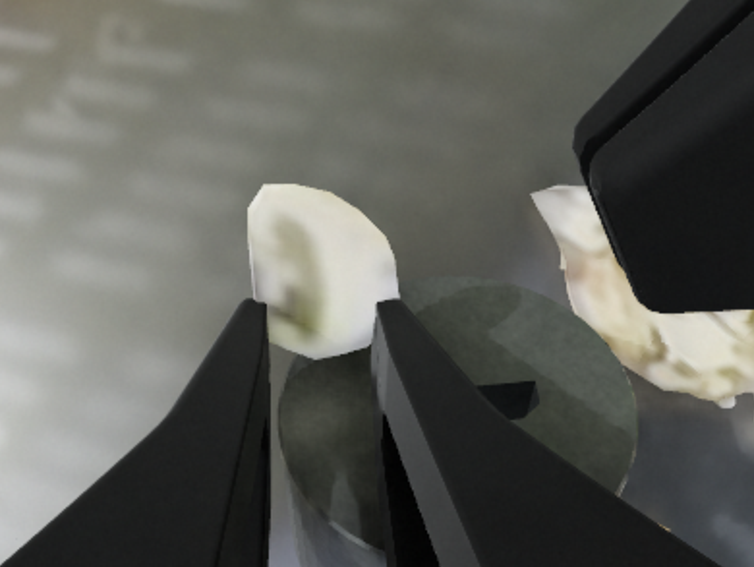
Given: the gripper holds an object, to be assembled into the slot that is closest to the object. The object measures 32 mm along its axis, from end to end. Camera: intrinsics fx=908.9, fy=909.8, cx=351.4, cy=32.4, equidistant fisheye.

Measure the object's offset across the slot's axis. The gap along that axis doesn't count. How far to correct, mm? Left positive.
-16.6 mm

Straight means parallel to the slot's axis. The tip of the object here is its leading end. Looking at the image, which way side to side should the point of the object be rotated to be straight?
Left

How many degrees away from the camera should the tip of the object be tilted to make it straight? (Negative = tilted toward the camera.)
-2°

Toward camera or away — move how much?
2.4 mm toward the camera.

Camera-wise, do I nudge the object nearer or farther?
nearer

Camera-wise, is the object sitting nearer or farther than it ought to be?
farther
